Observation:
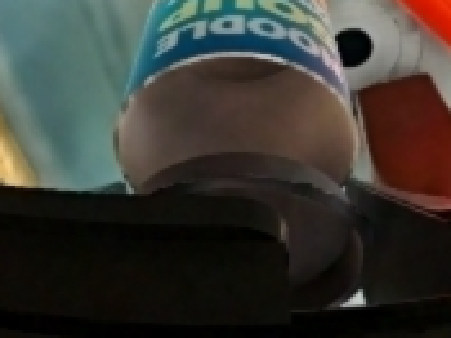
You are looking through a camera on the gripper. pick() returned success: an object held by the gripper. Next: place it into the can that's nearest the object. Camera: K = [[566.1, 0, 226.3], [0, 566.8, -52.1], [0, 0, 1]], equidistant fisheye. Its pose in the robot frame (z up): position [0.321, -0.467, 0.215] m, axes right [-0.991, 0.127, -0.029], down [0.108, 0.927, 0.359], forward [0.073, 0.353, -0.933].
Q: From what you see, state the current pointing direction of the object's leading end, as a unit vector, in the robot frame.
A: [0.03, -0.02, -1.00]
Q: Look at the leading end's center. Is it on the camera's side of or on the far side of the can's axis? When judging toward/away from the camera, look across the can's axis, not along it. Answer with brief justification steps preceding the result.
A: Leading end at (237, 235), can at (236, 155)
Gap along the axis ≈ 12.1 mm
Pushed straight in, it lands at (238, 201)
Its miss has a component of 46.2 px away from the camera
Scale that way ≈ 2.69 px/mm
Offset = 46.2 / 2.69 = 17.2 mm
So: far side
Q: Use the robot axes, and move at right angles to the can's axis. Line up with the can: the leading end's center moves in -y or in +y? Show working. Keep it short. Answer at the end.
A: Move right ≈ -0.8 mm, along [-0.99, 0.13, 0.00]
Move away from the camera ≈ -17.2 mm, along [0.13, 0.99, 0.00]
y: -0.8 × 0.13 + -17.2 × 0.99 = -17.1 mm
So: -y
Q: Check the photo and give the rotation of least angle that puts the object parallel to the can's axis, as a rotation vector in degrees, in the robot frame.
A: [1, 1, 0]
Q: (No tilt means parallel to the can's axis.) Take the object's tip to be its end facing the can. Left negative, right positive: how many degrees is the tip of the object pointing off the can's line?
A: -2°
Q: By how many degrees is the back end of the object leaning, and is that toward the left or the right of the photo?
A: 2°, toward the right.
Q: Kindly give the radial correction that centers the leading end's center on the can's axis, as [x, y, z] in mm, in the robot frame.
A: [-1.4, -17.1, 0.0]
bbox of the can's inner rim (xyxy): [118, 55, 354, 231]
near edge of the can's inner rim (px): (238, 54)
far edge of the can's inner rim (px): (234, 231)
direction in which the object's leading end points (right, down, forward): [0.00, -0.37, 0.93]
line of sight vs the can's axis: 42°
